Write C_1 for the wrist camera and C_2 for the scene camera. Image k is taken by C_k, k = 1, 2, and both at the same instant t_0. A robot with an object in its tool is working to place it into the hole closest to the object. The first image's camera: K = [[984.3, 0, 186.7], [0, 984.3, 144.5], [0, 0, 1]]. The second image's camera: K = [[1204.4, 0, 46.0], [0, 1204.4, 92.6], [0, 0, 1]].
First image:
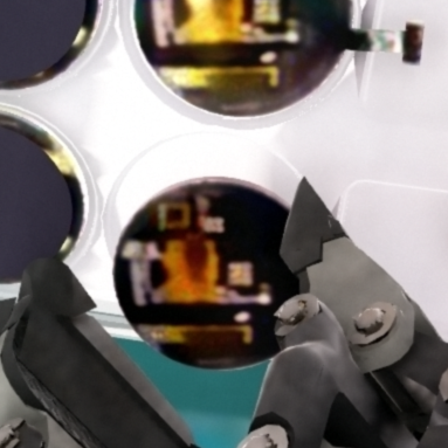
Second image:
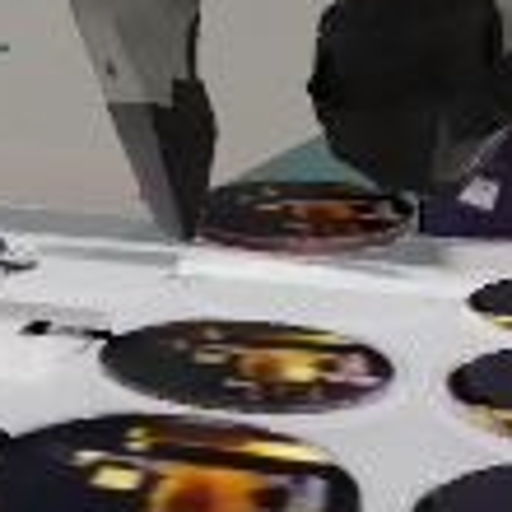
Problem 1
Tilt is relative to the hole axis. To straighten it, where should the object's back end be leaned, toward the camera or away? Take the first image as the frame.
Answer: It should be leaned away from the camera.
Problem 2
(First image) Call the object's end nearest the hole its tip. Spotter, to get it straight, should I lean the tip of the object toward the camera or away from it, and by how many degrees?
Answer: Toward the camera, 5°
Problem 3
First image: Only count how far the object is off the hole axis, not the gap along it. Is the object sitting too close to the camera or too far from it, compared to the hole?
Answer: Too far
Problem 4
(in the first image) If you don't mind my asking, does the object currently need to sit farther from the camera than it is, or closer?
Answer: closer
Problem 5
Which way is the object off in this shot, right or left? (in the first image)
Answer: It's off to the right.
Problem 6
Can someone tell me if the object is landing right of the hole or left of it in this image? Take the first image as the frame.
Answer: It's landing right of it.
